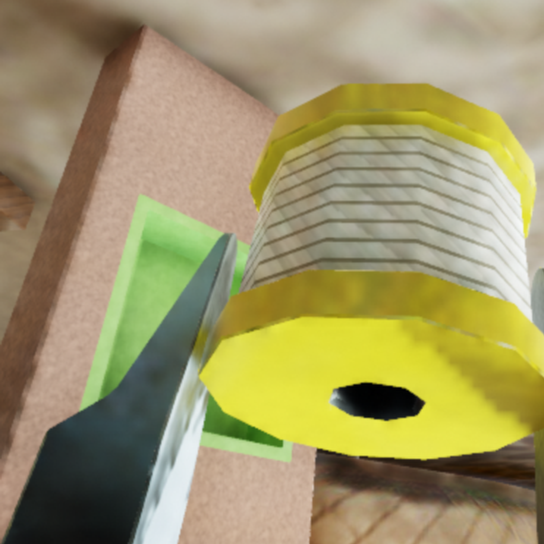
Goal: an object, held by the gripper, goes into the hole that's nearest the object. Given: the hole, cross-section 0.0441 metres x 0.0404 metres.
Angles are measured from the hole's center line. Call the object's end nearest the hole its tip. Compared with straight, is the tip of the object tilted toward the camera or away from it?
The tip is tilted 6° toward the camera.
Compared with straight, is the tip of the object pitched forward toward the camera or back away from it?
The tip is pitched forward toward the camera.
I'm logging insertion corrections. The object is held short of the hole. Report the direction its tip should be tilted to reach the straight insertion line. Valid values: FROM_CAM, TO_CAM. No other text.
FROM_CAM
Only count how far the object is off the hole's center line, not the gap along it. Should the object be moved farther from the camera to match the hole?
Yes
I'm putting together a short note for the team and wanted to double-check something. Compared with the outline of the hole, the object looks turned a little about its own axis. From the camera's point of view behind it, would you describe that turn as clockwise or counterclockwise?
Clockwise
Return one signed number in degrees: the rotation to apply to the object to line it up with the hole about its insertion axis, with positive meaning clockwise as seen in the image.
-8
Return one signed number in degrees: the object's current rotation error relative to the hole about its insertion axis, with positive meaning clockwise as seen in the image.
8
